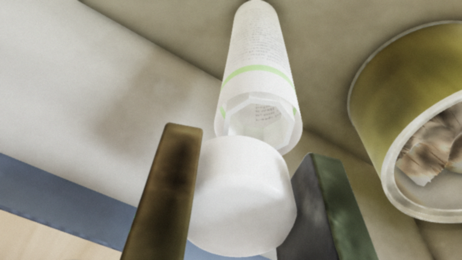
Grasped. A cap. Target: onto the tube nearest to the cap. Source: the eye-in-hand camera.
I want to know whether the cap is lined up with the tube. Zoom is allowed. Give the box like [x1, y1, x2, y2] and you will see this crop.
[140, 40, 360, 260]
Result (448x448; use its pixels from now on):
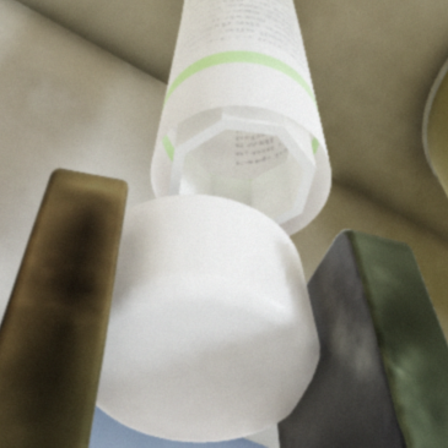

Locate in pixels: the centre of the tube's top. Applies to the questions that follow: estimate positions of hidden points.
[240, 181]

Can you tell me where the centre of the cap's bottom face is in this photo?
[195, 278]

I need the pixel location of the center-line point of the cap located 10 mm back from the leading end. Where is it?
[196, 344]

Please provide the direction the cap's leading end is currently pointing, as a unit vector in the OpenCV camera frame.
[0.01, -0.55, 0.84]

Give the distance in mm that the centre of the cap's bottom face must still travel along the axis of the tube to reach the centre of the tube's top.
14.3 mm

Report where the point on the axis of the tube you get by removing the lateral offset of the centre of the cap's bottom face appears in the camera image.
[242, 258]

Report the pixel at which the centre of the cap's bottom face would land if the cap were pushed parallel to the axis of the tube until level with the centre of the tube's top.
[200, 201]

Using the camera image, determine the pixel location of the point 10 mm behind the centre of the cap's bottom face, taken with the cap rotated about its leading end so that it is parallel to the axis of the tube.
[191, 348]

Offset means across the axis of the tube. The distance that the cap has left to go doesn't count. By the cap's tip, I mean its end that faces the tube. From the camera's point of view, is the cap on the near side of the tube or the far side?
The far side.

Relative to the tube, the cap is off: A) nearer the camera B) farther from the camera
B

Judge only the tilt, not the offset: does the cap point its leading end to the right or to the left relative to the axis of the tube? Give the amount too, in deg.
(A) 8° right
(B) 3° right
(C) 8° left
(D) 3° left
D

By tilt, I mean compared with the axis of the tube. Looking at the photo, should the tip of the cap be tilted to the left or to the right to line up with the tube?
To the right.

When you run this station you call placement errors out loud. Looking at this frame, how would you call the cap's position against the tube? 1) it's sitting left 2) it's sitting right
1

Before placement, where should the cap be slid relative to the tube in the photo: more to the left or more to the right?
It should be slid more to the right.

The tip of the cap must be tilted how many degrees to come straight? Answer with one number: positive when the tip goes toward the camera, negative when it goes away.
+4°
